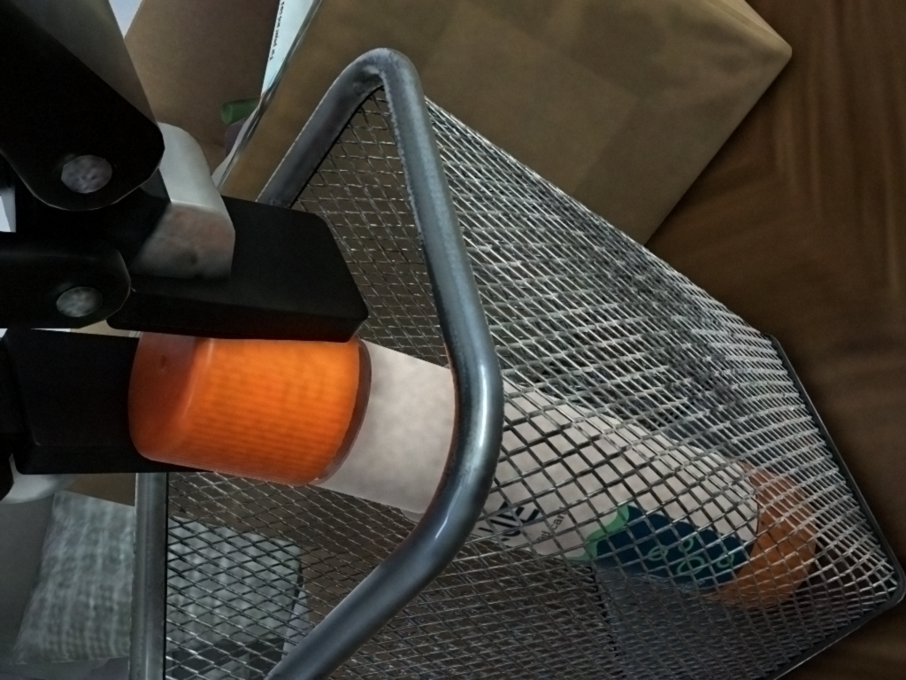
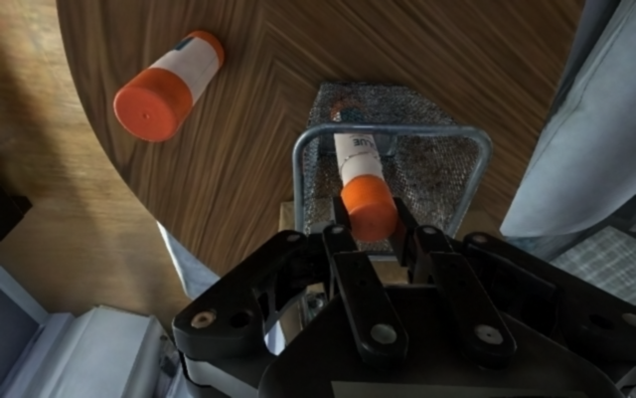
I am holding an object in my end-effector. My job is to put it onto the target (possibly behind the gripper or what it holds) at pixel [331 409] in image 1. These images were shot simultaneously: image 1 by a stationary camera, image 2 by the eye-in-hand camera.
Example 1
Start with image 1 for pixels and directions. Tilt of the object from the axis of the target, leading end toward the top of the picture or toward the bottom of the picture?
Up

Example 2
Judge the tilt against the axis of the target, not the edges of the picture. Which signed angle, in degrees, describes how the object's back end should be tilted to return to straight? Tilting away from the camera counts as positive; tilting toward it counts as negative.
+4°

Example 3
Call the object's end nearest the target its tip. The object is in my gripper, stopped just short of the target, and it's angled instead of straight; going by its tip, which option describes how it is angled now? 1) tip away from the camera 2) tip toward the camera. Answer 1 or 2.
1
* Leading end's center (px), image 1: (312, 397)
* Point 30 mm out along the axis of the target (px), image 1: (146, 354)
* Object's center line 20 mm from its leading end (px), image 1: (191, 369)
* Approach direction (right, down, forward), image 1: [0.82, 0.29, 0.49]
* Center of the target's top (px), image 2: (365, 190)
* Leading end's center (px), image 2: (364, 195)
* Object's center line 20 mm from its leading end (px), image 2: (370, 218)
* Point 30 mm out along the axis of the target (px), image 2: (374, 229)
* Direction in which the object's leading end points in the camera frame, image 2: [-0.02, -0.58, 0.81]
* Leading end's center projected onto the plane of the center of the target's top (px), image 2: (363, 191)
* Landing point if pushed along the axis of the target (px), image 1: (333, 403)
